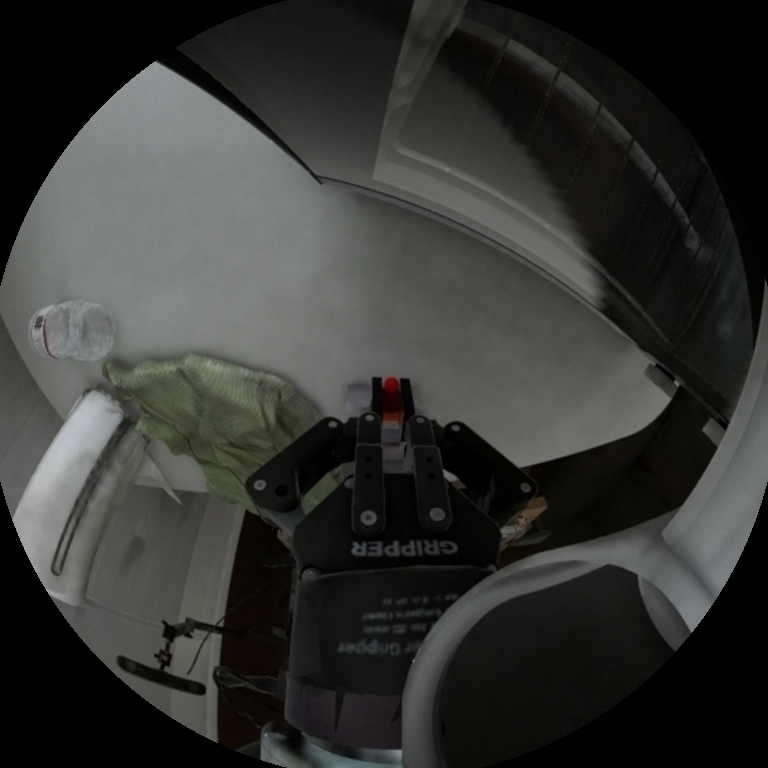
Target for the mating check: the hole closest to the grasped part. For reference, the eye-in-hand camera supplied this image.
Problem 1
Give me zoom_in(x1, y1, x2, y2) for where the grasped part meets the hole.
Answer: zoom_in(330, 360, 440, 470)
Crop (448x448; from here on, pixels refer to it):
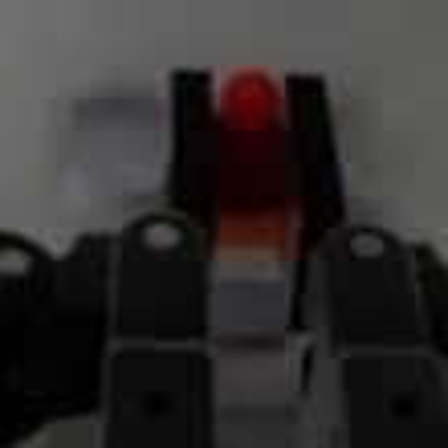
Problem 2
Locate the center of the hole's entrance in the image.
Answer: (244, 315)
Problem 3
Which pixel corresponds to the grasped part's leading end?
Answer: (237, 224)
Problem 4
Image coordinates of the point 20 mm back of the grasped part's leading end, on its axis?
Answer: (247, 129)
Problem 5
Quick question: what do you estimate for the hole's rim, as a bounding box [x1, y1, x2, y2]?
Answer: [189, 279, 301, 352]
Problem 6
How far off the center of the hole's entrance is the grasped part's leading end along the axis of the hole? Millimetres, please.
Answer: 24 mm
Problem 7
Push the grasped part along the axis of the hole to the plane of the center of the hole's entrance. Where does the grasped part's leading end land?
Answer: (229, 313)
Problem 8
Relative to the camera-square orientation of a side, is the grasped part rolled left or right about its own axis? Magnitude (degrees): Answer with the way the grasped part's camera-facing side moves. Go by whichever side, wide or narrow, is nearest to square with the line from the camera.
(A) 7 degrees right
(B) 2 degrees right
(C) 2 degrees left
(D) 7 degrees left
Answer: A
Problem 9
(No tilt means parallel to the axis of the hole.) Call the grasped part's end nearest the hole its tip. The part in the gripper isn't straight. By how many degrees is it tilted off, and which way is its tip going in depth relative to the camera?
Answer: 4°, tip toward the camera
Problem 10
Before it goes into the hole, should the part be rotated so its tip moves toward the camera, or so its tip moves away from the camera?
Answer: It should be rotated so its tip moves away from the camera.
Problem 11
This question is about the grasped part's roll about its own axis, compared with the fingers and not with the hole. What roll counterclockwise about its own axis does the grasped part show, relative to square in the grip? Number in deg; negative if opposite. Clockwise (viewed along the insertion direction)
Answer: +2
